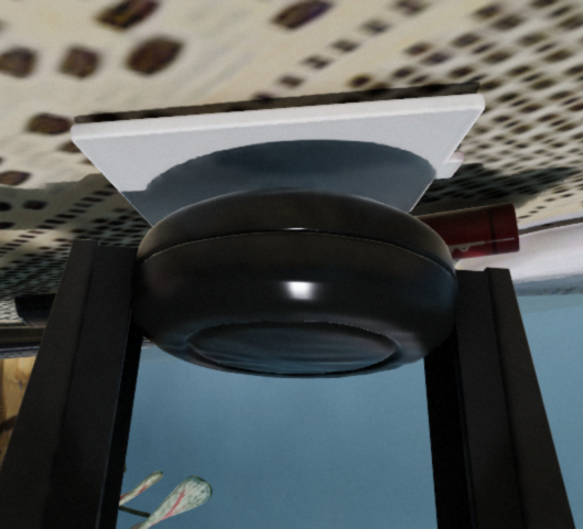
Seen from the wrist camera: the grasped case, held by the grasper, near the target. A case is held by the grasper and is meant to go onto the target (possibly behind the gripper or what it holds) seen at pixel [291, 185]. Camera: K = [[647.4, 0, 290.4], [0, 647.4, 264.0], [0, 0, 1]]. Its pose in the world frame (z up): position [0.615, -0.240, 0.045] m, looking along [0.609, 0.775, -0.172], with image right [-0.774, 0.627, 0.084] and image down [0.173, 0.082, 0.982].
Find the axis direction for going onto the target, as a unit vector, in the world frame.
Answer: [0.00, 0.00, -1.00]
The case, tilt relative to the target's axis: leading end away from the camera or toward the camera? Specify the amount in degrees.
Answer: Away, 12°
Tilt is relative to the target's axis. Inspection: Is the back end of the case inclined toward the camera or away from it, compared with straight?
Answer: The back end is inclined 12° toward the camera.
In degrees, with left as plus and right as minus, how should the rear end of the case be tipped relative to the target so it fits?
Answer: -6°
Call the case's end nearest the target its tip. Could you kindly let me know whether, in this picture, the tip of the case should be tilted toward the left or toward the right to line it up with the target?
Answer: The tip should be tilted toward the left.
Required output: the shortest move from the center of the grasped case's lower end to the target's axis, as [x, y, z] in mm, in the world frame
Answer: [0.2, 0.8, 0.0]
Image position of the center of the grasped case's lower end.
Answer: (295, 241)
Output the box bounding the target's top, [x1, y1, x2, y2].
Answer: [65, 103, 514, 234]
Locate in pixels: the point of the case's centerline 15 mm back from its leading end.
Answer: (293, 311)
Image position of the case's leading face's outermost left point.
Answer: (169, 240)
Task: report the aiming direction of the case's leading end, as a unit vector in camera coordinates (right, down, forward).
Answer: [0.03, -0.93, 0.37]
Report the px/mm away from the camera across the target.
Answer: 1.4
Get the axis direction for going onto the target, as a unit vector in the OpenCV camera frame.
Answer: [-0.08, -0.98, 0.17]
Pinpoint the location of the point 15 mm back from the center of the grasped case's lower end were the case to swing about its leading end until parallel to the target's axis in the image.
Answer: (301, 314)
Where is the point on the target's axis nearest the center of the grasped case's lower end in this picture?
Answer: (296, 242)
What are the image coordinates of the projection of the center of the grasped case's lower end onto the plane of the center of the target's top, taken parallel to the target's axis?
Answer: (289, 184)
